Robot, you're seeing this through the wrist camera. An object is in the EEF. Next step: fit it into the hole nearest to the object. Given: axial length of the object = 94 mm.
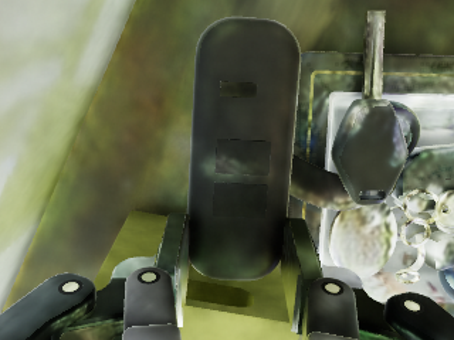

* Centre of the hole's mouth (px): [204, 291]
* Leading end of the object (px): [232, 278]
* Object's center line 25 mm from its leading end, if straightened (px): [247, 214]

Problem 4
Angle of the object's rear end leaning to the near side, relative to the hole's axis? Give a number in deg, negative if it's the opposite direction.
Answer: 1.0
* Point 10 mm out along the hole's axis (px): [210, 266]

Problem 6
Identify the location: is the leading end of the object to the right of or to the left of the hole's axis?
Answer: Right

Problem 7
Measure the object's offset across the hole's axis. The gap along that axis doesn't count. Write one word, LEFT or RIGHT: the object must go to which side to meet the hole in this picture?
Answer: LEFT
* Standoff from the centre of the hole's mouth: 7.3 mm
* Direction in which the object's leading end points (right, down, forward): [-0.06, 0.99, 0.15]
